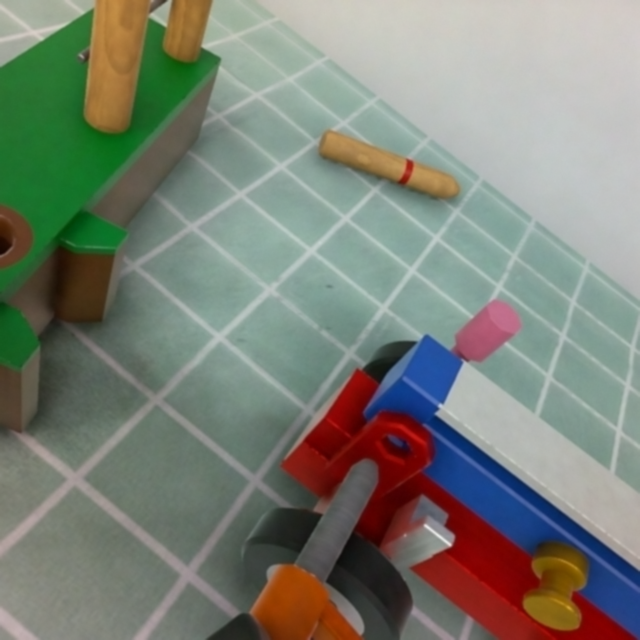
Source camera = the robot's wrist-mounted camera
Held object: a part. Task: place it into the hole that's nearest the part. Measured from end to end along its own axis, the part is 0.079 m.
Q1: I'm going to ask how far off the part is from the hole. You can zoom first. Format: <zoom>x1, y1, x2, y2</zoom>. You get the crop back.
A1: <zoom>300, 410, 480, 590</zoom>
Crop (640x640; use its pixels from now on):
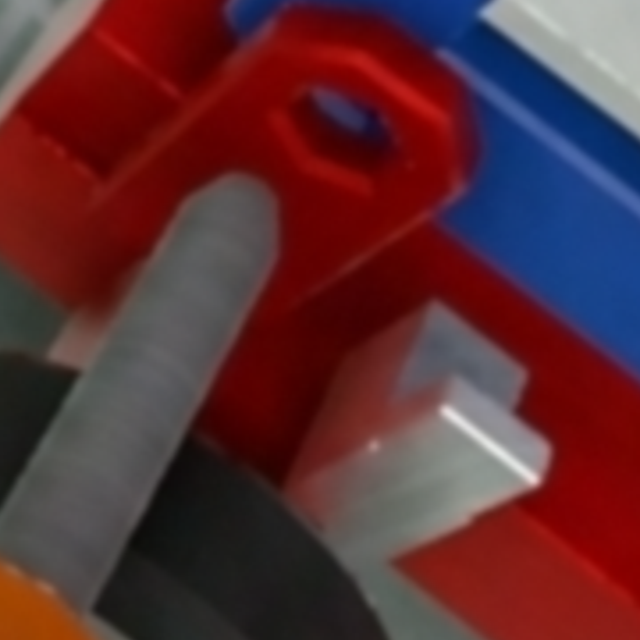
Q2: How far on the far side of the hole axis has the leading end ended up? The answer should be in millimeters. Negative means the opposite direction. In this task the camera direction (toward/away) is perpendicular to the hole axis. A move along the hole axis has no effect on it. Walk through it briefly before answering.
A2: Leading end at (251, 192), hole at (338, 140)
Gap along the axis ≈ 6.2 mm
Pushed straight in, it lands at (283, 134)
Its miss has a component of 22.1 px to the far side
Scale that way ≈ 7.56 px/mm
Offset = 22.1 / 7.56 = 2.9 mm
Answer: 2.9
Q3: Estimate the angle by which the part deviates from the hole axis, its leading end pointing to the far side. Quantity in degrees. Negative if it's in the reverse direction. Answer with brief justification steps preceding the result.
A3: If it were straight, the part would be seen about 56° from end-on
It's seen about 55° from end-on
Its tail end leans 56 - 55 = 1° to the near side, so its leading end points to the far side
Answer: 1
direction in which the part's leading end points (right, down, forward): [0.47, -0.55, 0.69]
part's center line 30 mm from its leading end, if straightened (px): (68, 526)
